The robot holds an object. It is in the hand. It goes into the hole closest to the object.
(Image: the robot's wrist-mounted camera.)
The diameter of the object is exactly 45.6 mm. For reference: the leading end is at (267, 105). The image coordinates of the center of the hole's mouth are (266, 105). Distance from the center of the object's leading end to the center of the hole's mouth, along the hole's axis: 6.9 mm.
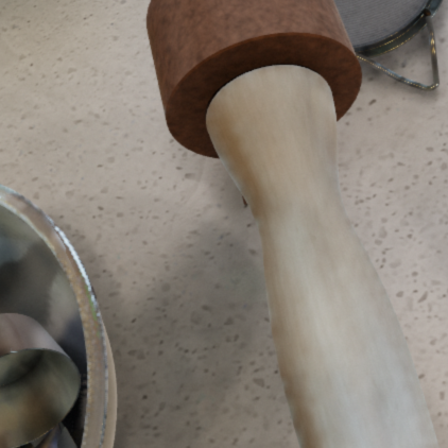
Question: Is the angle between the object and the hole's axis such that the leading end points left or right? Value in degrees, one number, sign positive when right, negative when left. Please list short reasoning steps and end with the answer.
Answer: Leading end at (267, 105)
50 mm back along its center line: (303, 225)
If it were straight, that would be at (305, 229)
The difference has a component of 1.1 px left
At about 3.15 px/mm, that's 1.1 / 3.15 = 0.3 mm
Its back end leans asin(0.3 / 50) = 0° that way
Answer: 0
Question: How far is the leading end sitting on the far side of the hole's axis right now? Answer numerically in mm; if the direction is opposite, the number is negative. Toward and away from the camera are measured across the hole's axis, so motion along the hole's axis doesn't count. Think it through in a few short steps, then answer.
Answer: Leading end at (267, 105), hole at (266, 105)
Gap along the axis ≈ 6.9 mm
Pushed straight in, it lands at (262, 90)
Its miss has a component of 15.7 px toward the camera
Scale that way ≈ 1.58 px/mm
Offset = 15.7 / 1.58 = 9.9 mm
Answer: -9.9
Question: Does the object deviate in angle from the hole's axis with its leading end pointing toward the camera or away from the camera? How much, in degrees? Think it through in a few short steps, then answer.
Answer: If it were straight, the object would be seen about 55° from end-on
It's seen about 51° from end-on
Its back end leans 55 - 51 = 4° toward the camera, so its leading end points away from the camera
Answer: away, 4 degrees
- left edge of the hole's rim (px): (206, 124)
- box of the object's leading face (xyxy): [207, 61, 325, 143]
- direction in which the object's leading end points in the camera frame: [-0.24, -0.83, 0.50]
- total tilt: 4 degrees
